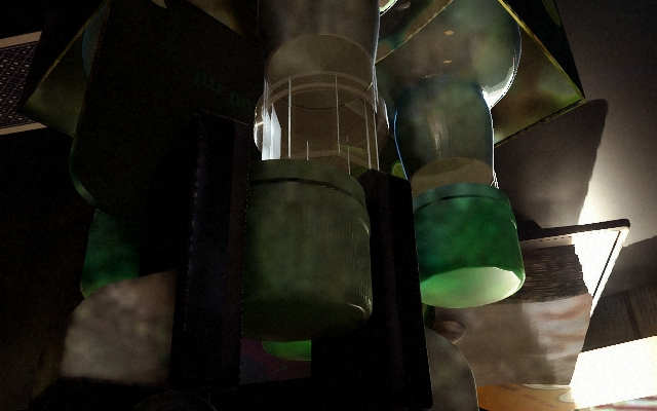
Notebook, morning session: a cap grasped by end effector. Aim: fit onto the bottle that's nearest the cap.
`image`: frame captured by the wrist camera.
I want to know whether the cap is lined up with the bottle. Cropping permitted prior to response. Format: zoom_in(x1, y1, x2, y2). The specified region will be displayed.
zoom_in(140, 70, 470, 400)
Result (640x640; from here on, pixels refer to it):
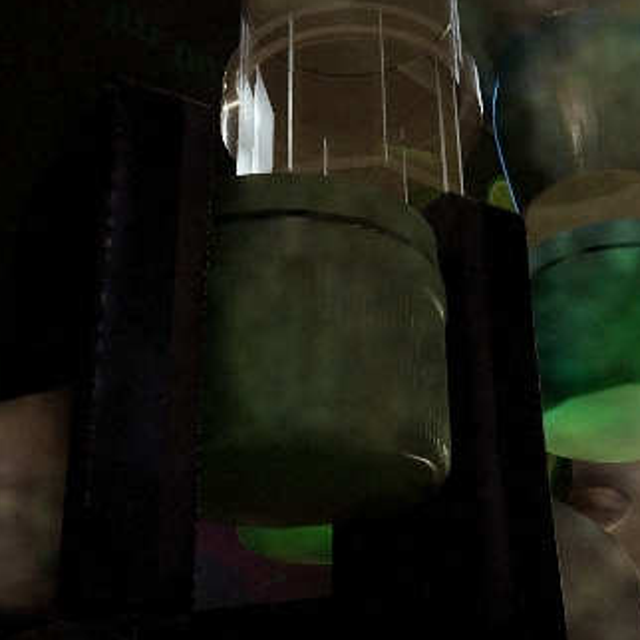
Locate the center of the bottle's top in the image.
[354, 224]
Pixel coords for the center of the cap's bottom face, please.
[284, 250]
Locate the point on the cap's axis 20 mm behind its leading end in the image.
[284, 487]
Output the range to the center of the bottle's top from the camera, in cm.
10.3 cm
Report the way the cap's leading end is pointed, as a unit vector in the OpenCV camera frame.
[-0.03, -0.89, 0.46]
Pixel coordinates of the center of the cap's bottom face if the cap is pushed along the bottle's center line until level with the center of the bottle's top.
[285, 201]
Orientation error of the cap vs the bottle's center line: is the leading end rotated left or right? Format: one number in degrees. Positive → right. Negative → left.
0
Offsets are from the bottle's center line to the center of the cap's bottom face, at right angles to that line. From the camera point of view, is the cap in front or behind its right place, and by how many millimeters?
In front, 3.5 mm
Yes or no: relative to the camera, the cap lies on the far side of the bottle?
No
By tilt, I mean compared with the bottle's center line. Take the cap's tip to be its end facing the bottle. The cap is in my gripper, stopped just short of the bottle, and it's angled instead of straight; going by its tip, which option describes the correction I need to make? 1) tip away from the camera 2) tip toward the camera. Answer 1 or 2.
1
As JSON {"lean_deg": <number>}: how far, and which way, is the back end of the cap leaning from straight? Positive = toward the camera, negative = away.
{"lean_deg": -4}
